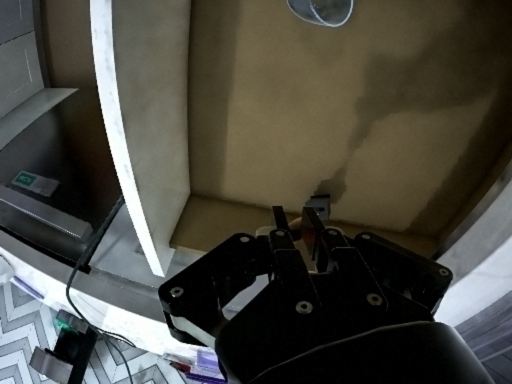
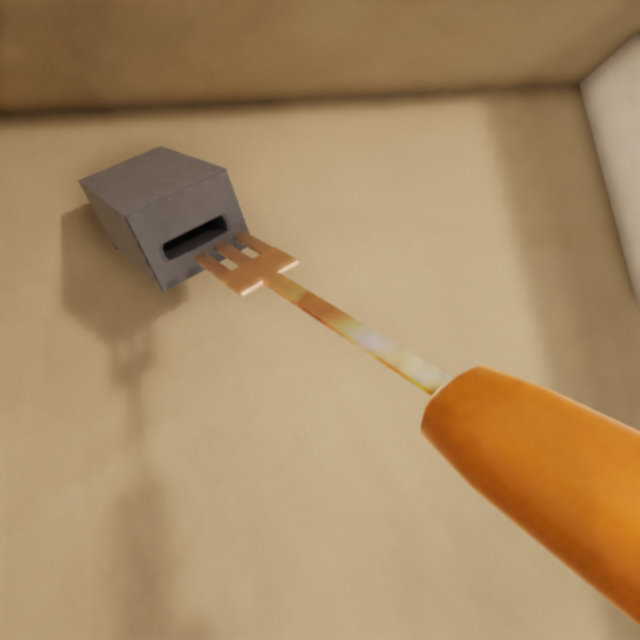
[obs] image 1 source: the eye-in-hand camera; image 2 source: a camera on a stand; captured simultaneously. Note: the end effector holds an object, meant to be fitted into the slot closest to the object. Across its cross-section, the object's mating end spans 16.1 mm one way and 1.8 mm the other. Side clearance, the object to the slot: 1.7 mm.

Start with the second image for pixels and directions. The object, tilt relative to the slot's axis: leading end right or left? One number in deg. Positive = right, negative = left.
-1
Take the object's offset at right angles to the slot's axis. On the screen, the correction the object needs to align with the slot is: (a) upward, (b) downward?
(b) downward
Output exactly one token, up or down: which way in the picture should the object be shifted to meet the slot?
down
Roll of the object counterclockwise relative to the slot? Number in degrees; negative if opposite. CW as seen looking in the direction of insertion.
0
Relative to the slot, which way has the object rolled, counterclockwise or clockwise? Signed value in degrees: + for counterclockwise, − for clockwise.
0
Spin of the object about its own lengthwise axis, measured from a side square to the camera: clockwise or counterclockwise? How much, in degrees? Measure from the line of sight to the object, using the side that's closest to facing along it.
Clockwise, 34°
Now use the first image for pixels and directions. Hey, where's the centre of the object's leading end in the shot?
(314,211)
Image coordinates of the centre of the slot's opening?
(317,209)
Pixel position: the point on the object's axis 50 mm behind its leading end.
(308,218)
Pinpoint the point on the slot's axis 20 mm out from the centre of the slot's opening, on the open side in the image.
(315,211)
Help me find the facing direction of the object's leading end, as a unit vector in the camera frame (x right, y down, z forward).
[0.36, -0.06, 0.93]
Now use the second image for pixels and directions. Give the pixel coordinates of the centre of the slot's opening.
(195,238)
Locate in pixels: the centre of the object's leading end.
(218,245)
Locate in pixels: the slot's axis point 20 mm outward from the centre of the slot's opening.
(226,258)
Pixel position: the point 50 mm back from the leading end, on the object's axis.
(334,313)
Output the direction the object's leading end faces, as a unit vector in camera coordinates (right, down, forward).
[-0.58, -0.36, 0.73]
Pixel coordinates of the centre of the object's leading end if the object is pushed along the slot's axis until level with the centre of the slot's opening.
(198,232)
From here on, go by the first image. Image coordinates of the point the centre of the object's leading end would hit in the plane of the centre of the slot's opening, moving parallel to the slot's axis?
(316,210)
